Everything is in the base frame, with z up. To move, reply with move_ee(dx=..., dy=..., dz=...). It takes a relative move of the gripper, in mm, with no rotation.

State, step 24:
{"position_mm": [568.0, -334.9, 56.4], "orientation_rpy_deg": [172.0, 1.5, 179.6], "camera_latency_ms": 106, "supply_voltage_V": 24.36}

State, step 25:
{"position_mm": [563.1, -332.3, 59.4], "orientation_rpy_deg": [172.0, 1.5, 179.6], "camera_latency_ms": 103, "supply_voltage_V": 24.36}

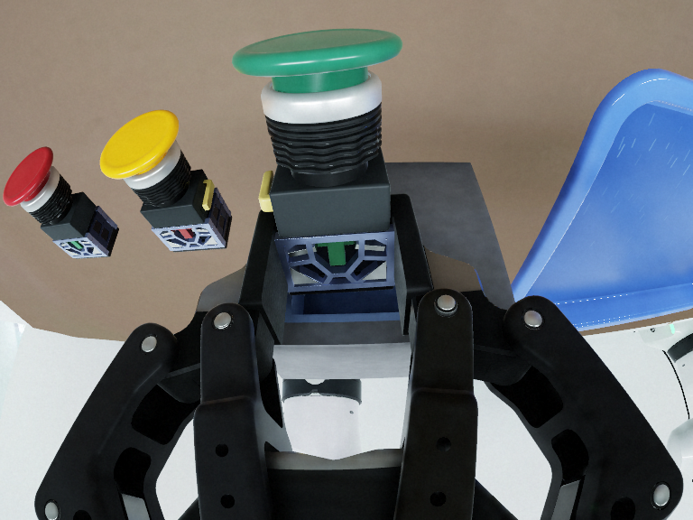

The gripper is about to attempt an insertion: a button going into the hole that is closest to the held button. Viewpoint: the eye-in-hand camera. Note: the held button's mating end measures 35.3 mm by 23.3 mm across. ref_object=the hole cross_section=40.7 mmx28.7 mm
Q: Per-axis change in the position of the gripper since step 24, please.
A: [-4.9, 2.6, 3.0]
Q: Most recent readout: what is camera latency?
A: 103 ms
